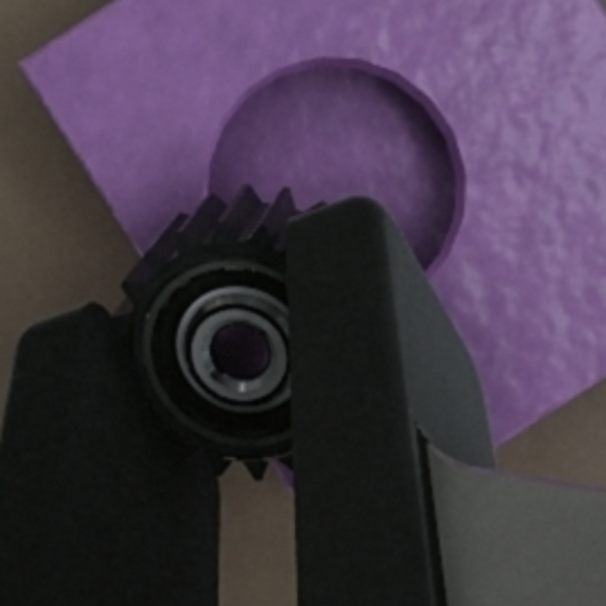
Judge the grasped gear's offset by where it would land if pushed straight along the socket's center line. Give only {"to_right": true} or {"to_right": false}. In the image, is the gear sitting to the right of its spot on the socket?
{"to_right": false}
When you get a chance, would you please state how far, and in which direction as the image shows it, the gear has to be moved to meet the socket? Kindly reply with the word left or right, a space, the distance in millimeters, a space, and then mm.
right 5.6 mm
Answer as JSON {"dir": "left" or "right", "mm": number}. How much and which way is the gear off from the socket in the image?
{"dir": "left", "mm": 5.6}
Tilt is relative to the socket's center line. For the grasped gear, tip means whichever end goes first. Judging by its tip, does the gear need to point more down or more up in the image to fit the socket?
down
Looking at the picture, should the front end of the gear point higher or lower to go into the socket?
lower
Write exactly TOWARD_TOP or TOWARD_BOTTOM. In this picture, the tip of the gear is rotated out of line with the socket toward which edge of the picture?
TOWARD_TOP
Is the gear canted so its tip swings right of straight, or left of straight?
Right
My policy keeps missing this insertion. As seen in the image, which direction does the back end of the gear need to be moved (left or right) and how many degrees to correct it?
Right, 10 degrees
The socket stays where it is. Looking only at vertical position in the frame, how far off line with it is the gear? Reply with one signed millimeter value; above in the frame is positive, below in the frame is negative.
-9.3 mm
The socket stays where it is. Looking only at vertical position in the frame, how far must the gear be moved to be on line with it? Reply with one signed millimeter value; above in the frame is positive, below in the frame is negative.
+9.3 mm
